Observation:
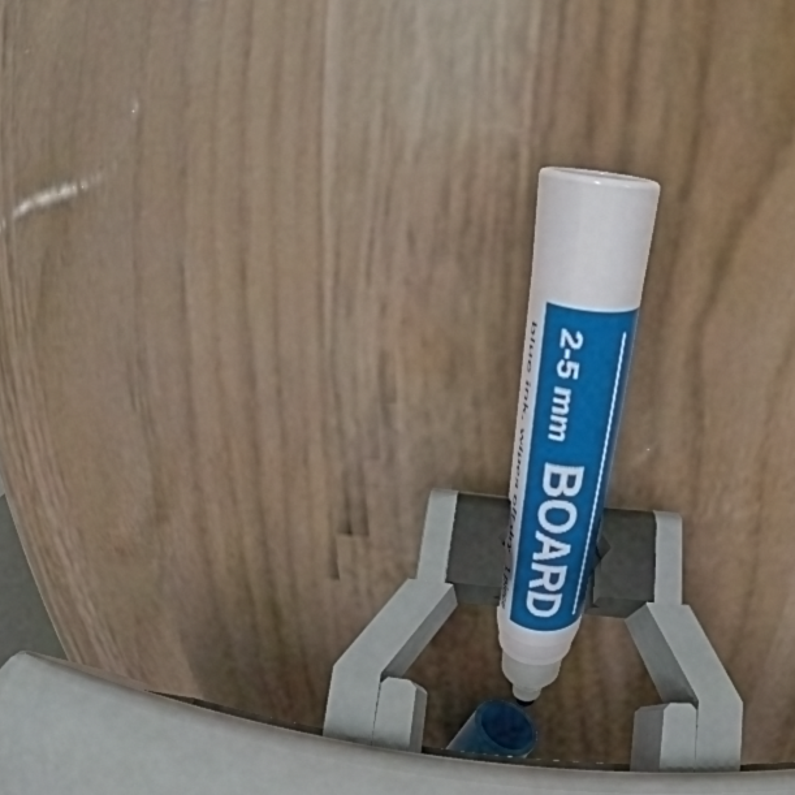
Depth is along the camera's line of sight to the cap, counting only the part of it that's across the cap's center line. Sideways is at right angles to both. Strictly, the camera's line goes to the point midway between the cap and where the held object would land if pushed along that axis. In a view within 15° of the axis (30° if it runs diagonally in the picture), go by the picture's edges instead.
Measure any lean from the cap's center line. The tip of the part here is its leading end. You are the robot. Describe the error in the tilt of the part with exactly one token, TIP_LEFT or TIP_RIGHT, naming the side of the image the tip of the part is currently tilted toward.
TIP_RIGHT

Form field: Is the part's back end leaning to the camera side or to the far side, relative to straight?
The back end leans 14° to the camera side.

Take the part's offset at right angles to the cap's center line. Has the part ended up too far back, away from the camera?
No

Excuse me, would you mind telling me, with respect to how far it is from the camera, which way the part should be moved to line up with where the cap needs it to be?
Farther from the camera
